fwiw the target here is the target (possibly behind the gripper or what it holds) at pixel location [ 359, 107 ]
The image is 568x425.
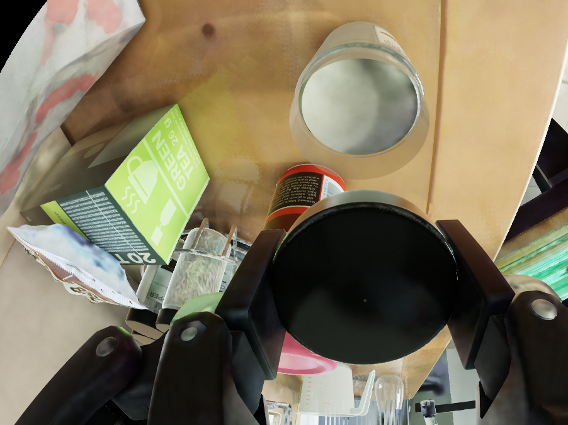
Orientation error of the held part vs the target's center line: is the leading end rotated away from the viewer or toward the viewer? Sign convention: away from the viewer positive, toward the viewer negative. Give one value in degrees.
+28
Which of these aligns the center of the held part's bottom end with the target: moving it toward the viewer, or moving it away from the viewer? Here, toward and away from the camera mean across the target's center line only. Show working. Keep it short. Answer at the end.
Leading end at [364, 273], target at [359, 107]
Gap along the axis ≈ 45.8 mm
Pushed straight on, it lands at [363, 169]
Its miss has a component of 61.5 px away from the viewer
Scale that way ≈ 2.44 px/mm
Offset = 61.5 / 2.44 = 25.2 mm
=> toward
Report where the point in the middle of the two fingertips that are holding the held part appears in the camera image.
[362, 252]
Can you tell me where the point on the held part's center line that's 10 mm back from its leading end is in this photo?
[364, 294]
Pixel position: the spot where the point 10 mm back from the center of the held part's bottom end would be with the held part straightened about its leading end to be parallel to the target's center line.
[364, 307]
